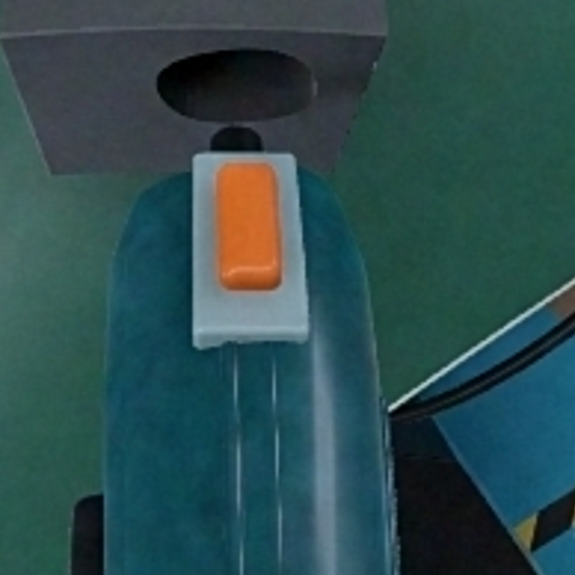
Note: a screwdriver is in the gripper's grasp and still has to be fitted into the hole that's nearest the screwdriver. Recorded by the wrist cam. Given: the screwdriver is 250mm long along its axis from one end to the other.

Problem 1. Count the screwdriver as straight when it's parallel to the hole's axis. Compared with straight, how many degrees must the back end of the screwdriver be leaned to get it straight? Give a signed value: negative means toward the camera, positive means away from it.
+20°

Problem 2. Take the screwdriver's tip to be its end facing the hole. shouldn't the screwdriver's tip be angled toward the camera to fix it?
yes

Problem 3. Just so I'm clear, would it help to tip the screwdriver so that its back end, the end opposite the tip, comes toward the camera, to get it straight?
No

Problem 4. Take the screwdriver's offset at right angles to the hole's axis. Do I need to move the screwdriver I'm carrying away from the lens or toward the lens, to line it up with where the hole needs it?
I need to move it toward the lens.

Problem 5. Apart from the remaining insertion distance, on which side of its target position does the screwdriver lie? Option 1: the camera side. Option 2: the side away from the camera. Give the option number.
2
